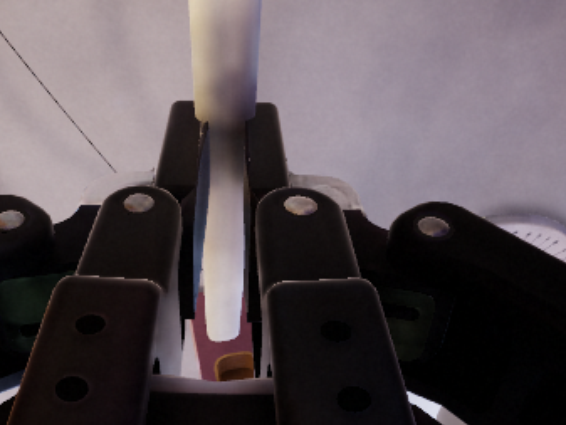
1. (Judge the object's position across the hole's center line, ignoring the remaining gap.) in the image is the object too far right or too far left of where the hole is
too far left
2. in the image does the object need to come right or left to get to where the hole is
right
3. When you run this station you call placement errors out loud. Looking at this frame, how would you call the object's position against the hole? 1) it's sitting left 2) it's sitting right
1
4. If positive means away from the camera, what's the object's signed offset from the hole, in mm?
-3.1 mm
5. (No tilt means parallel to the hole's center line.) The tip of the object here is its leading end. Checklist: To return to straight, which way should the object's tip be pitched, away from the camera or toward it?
The tip should be pitched 7° toward the camera.
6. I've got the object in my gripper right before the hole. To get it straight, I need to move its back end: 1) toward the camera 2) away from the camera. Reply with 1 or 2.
2
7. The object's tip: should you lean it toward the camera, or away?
toward
